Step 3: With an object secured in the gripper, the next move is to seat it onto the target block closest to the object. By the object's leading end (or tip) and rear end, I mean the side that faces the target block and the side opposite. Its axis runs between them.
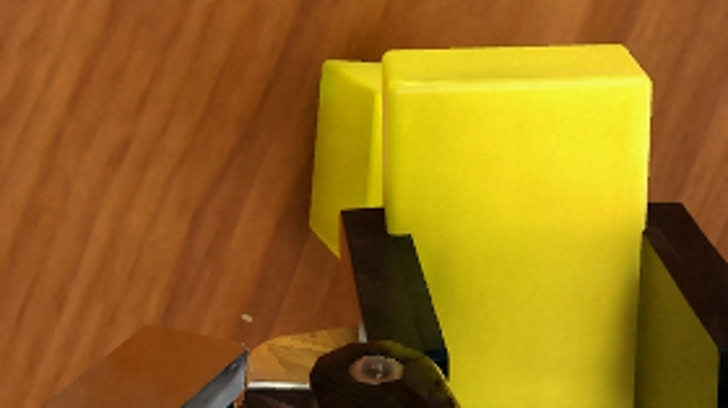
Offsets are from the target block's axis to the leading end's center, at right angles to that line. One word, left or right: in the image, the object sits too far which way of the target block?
left

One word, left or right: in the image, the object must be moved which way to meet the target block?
right

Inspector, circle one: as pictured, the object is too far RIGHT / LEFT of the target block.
Left

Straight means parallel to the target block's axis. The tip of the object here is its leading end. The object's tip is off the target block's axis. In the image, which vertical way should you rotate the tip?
Down

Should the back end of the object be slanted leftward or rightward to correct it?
It should be slanted rightward.

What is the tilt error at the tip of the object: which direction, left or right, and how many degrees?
Right, 12°

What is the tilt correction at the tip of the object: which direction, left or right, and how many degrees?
Left, 12°

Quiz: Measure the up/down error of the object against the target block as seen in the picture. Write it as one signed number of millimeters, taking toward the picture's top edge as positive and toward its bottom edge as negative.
-1.8 mm

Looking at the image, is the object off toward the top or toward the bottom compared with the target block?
It's off toward the bottom of the image.

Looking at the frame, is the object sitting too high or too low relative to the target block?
Too low

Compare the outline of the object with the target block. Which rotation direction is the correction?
Clockwise
